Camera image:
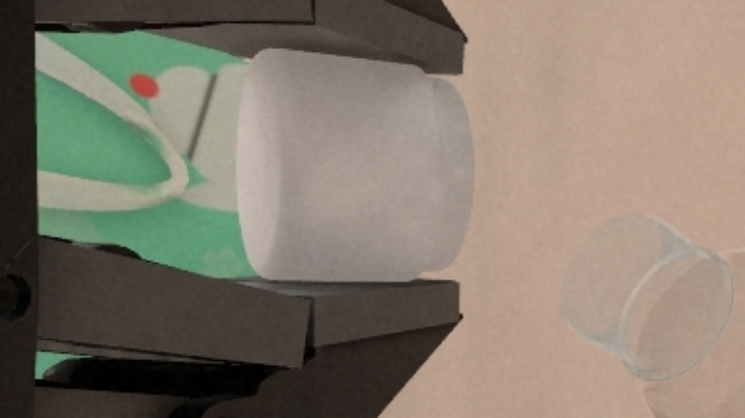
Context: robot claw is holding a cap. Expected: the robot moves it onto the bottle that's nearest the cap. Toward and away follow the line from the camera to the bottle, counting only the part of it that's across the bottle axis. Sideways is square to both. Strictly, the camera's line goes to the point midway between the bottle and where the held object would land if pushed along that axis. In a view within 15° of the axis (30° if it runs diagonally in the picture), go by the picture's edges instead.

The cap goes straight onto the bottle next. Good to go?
Not yet. Tilt the cap's tail end 29° toward the top of the picture and 3° to the near side, pivoting on its leading end. Shift the cap 1.8 mm toward the top of the picture and 5.1 mm to the far side. Then slide it straight on.
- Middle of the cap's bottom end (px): [439, 176]
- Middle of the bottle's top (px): [617, 276]
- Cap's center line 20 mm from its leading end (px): [293, 166]
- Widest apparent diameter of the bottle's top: 144 px
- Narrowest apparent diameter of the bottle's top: 85 px
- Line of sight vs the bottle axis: 54°
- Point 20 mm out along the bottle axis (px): [535, 223]

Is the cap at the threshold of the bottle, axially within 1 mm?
No
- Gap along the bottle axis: 40.9 mm
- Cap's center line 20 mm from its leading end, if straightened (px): [319, 100]
